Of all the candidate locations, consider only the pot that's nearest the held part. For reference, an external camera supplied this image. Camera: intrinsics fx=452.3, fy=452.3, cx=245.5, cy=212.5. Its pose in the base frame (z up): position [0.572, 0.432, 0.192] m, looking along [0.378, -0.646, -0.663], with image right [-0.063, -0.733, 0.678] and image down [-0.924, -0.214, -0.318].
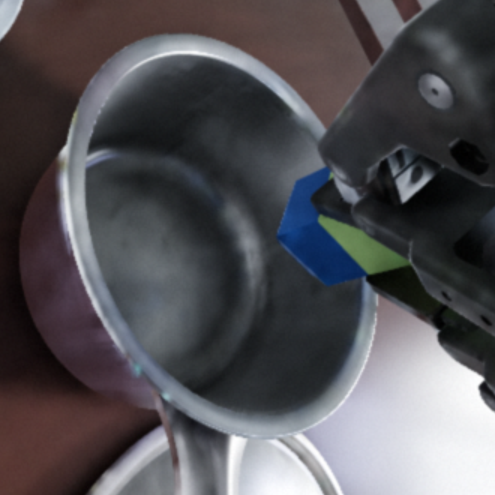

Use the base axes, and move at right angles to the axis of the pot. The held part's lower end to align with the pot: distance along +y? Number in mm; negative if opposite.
22.0
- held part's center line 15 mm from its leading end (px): (332, 224)

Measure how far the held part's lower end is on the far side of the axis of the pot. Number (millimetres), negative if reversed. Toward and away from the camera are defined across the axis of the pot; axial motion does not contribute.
17.8

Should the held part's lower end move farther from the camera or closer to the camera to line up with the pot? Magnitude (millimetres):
closer, 17.8 mm

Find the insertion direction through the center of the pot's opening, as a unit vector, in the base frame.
[0.00, 0.00, -1.00]
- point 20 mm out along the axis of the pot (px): (298, 198)

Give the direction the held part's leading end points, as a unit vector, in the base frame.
[0.00, 0.01, -1.00]
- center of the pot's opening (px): (259, 216)

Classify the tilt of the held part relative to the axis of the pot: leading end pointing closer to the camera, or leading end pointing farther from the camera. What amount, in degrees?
closer, 1°
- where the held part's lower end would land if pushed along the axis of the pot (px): (298, 237)
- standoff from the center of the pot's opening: 2.3 mm
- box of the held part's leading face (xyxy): [272, 191, 328, 281]

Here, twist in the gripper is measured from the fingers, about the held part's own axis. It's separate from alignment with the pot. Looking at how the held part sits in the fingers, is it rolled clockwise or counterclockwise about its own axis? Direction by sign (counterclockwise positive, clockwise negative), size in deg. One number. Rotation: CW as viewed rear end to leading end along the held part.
9
